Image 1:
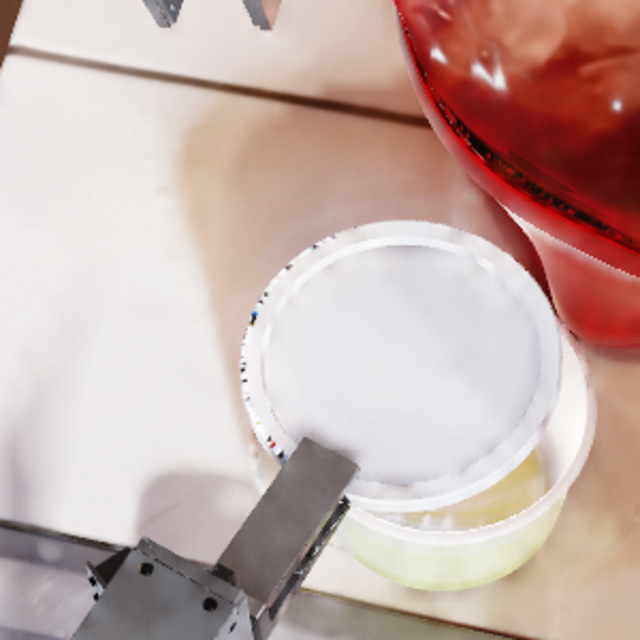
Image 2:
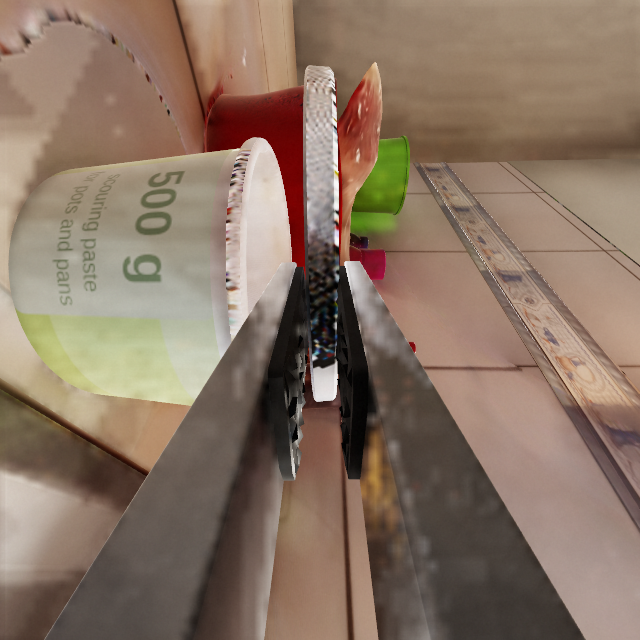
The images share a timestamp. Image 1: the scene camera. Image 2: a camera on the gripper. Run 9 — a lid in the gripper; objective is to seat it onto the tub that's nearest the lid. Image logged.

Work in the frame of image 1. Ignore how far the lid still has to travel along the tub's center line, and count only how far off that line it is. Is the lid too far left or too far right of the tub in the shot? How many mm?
Left, 15.1 mm
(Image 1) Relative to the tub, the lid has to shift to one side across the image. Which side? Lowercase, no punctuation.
right
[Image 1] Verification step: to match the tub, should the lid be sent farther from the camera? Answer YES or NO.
NO
